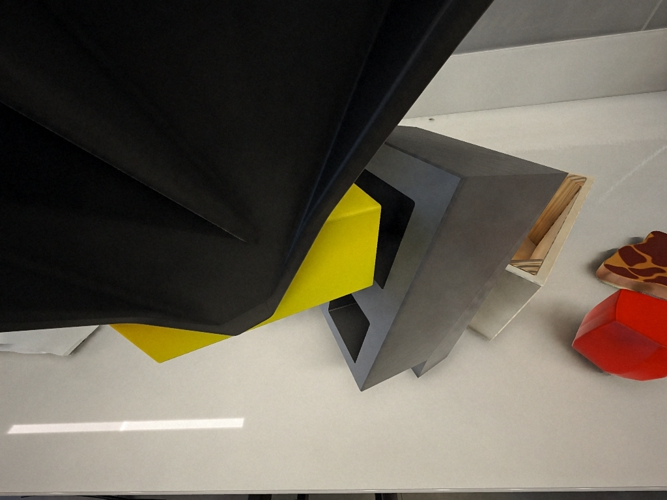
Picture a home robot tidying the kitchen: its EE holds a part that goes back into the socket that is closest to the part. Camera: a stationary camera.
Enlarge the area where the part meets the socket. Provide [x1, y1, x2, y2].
[240, 140, 470, 370]
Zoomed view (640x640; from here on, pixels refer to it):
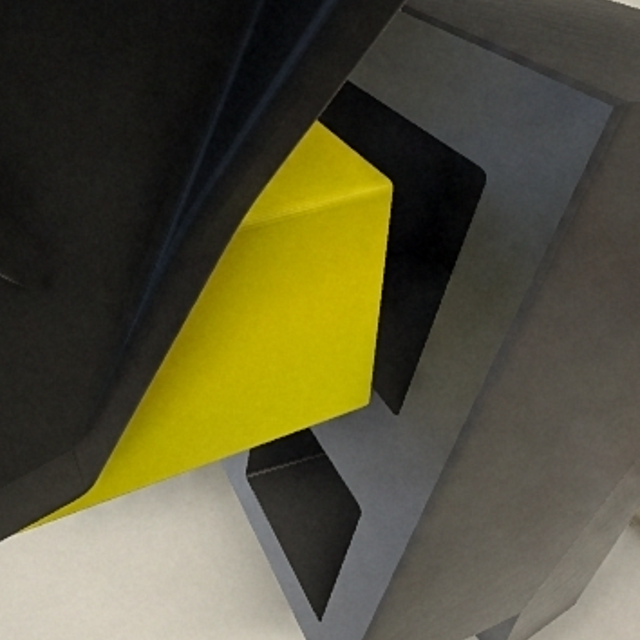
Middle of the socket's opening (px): [357, 235]
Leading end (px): [316, 237]
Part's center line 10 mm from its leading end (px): [236, 259]
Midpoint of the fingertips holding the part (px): [19, 378]
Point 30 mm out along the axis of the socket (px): [98, 270]
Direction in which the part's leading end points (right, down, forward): [0.92, -0.28, 0.27]
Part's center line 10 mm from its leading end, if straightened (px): [237, 247]
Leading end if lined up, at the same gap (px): [323, 240]
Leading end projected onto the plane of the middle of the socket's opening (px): [349, 232]
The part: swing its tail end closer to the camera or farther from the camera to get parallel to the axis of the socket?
Closer
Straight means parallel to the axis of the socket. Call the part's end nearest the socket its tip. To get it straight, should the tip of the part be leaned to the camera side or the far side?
Lean it 7° to the far side.
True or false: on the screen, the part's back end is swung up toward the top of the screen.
False
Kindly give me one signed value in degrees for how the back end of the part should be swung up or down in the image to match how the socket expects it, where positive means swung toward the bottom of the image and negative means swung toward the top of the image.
-8°
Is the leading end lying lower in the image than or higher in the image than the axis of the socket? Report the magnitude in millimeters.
0 mm
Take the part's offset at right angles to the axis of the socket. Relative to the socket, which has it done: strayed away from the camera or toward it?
away
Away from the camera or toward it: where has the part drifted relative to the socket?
Away from it
